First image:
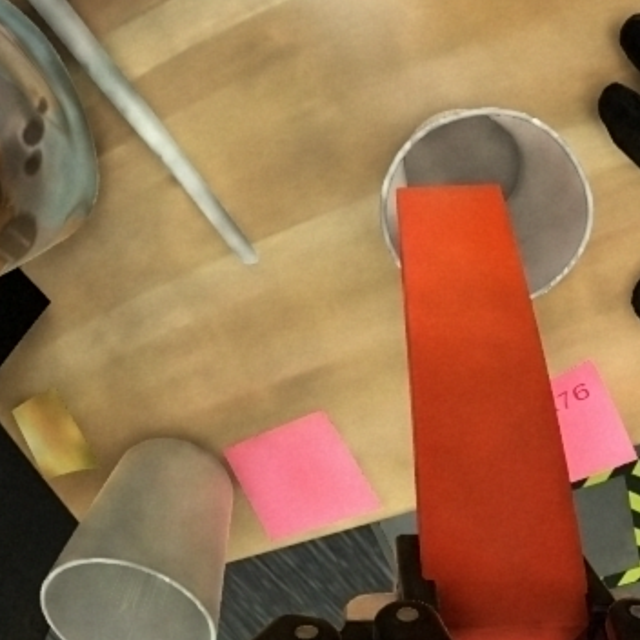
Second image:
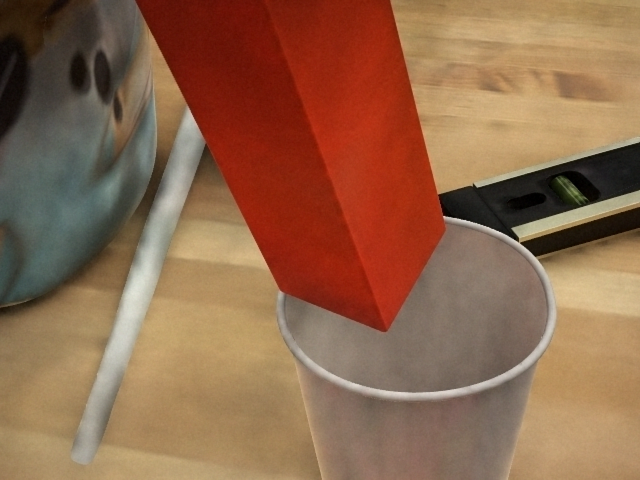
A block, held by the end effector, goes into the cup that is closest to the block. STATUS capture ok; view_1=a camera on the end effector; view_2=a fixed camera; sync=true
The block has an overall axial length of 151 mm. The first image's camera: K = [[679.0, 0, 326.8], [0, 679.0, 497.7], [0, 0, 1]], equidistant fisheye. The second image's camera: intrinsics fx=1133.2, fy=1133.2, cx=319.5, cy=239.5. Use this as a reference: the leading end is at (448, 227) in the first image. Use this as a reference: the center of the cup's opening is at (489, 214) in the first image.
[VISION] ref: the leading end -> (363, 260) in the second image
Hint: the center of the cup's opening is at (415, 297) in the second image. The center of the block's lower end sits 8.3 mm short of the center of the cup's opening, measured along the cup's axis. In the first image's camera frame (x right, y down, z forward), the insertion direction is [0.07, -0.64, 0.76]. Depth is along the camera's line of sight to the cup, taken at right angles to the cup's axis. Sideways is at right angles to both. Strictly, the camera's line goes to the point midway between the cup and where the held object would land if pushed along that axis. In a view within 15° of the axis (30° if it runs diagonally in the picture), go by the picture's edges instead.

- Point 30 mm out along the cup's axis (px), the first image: (502, 239)
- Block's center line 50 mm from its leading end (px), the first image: (464, 326)
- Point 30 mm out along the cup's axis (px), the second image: (416, 212)
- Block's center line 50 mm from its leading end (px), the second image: (323, 153)
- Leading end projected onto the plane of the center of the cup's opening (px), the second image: (364, 282)
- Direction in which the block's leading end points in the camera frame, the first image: [0.02, -0.87, 0.50]
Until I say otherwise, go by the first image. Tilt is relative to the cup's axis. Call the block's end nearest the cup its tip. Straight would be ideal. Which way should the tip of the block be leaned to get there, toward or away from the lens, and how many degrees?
Away from the lens, 19°
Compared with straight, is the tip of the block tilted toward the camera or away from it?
The tip is tilted 19° toward the camera.
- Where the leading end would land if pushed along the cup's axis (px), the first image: (446, 220)
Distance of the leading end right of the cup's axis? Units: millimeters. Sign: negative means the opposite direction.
-15.6
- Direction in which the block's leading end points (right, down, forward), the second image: [0.23, 0.55, 0.81]
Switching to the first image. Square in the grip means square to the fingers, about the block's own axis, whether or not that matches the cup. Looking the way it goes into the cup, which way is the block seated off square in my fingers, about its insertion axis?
Counterclockwise
